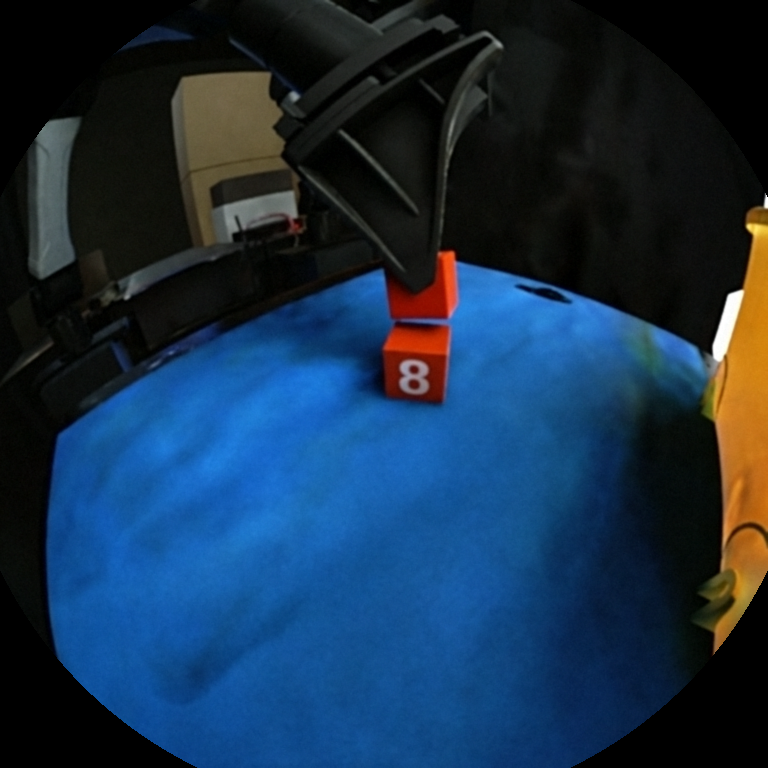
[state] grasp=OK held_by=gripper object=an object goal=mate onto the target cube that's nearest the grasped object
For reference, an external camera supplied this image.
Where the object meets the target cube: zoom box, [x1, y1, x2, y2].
[340, 260, 480, 400]
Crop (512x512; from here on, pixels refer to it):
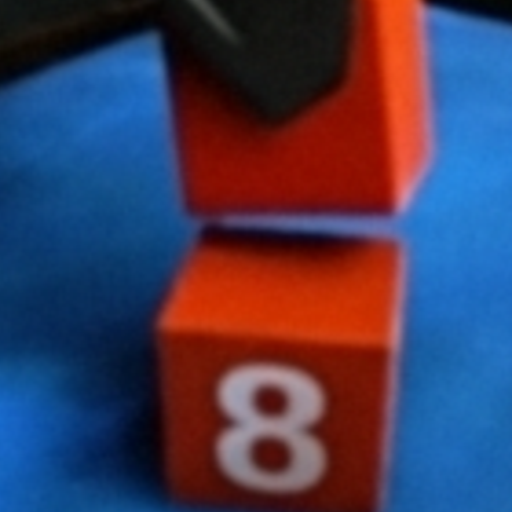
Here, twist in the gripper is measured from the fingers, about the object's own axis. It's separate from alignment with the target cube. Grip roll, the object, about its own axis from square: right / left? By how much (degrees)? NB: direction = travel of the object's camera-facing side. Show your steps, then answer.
Across its bottom, its midline runs from (217, 188) to (416, 187)
Square in the fingers, that would run from (213, 194) to (417, 182)
So it's rolled about 10° left
=> 10° left
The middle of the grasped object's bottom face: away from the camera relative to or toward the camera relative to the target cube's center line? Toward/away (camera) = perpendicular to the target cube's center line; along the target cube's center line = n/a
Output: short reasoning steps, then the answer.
Bottom at (314, 187), target cube at (288, 275)
Gap along the axis ≈ 5.5 mm
Pushed straight on, it lands at (314, 221)
Its miss has a component of 54.0 px away from the camera
Scale that way ≈ 3.22 px/mm
Offset = 54.0 / 3.22 = 16.8 mm
=> away
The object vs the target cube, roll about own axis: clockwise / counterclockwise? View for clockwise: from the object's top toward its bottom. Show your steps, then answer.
Across its bottom, its midline runs from (217, 188) to (416, 187)
Matched to the target cube, that would run from (214, 192) to (417, 184)
So it's rolled about 7° clockwise
=> clockwise
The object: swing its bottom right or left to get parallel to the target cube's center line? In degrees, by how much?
5° left
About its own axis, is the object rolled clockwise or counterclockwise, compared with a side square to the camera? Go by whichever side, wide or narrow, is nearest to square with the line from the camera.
clockwise
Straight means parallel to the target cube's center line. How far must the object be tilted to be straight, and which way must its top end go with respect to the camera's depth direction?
8 degrees, top end toward the camera
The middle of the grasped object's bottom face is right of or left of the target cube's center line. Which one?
right
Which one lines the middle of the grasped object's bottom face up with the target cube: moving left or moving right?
left
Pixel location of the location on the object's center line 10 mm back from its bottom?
(308, 120)
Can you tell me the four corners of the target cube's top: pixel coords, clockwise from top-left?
(201, 220), (405, 234), (394, 343), (152, 324)
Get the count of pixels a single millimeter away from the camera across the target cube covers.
3.6
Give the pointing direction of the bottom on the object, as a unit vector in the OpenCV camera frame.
[0.14, 0.86, 0.48]
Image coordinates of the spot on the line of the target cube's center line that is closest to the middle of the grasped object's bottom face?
(288, 238)
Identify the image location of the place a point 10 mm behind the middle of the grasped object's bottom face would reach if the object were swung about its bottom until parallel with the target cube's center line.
(315, 123)
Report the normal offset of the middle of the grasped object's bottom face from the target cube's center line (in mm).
17.2
